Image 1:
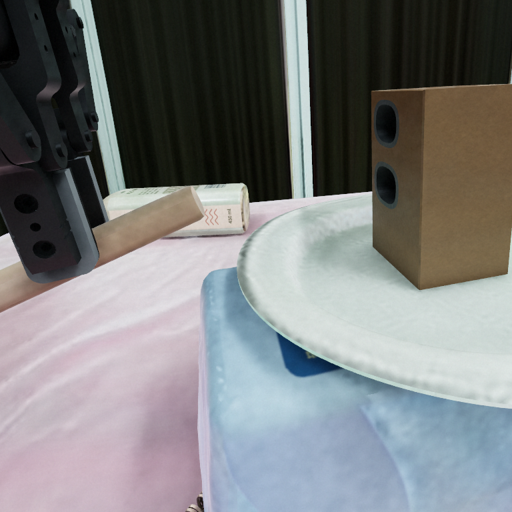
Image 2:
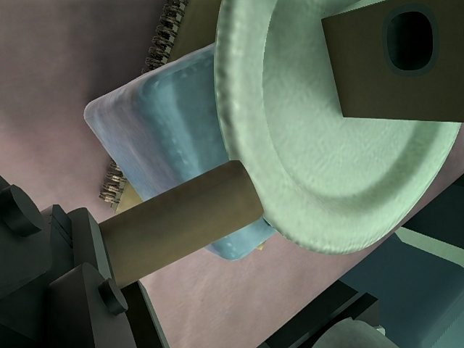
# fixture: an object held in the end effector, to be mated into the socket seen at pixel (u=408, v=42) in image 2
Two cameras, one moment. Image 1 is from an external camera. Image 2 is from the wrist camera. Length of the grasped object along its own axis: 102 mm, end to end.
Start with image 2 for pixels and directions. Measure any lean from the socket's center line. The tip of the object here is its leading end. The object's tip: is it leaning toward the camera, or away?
toward
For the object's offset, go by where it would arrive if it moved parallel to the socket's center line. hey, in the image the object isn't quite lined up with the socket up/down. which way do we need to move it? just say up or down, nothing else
up
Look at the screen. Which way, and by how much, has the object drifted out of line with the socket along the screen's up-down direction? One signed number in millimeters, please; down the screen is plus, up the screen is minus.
+11 mm
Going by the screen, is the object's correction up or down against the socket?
The correction is up on the screen.
